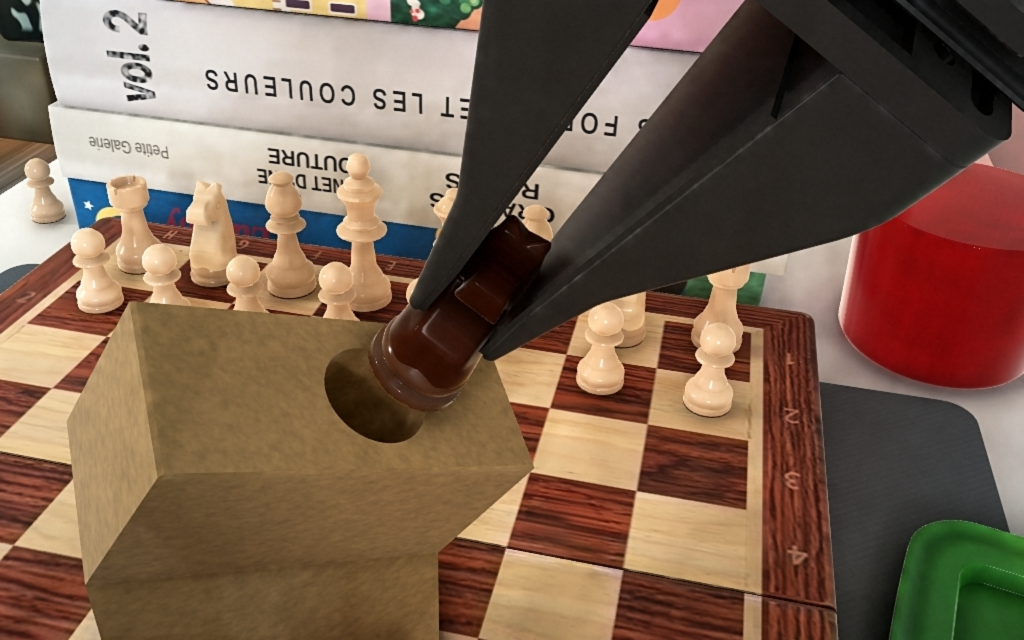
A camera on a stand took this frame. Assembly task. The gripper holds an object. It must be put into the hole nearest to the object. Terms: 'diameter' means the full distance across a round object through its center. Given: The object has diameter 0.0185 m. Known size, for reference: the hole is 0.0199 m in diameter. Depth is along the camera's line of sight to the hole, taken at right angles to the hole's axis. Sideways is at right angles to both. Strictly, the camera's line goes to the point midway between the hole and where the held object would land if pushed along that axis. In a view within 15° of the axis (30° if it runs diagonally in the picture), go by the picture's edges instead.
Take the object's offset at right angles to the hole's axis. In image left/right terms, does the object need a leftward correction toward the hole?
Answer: Yes

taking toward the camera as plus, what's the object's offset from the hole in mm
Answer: -8.4 mm

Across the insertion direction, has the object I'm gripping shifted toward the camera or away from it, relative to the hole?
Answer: It has shifted away from the camera.

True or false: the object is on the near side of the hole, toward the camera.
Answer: False
